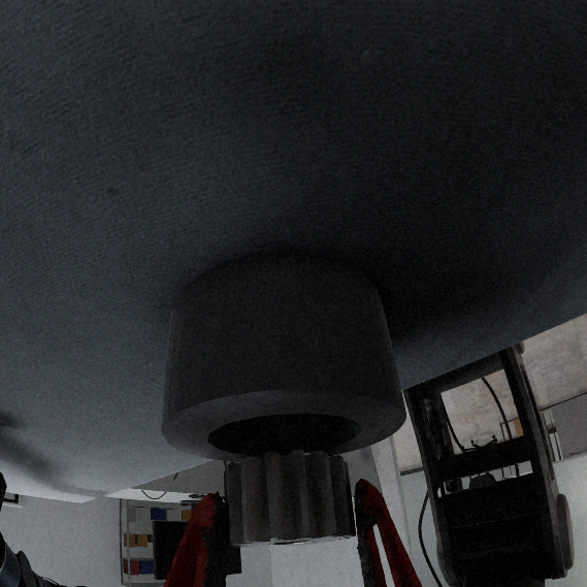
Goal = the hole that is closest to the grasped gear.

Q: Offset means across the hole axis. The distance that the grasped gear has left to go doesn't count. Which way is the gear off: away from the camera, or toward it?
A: away
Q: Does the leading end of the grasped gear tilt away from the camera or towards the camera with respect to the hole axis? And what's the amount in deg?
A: 5° away
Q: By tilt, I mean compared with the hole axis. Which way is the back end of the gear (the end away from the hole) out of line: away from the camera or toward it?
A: Toward it
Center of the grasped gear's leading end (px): (285, 469)
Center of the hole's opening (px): (284, 438)
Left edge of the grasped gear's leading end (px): (224, 472)
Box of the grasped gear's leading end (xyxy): [223, 449, 347, 483]
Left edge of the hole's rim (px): (209, 443)
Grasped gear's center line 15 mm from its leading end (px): (288, 511)
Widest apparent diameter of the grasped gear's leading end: 124 px
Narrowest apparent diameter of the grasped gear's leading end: 33 px
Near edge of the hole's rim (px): (283, 413)
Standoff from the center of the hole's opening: 4.6 mm
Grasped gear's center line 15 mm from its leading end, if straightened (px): (288, 512)
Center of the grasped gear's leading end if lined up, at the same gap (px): (285, 454)
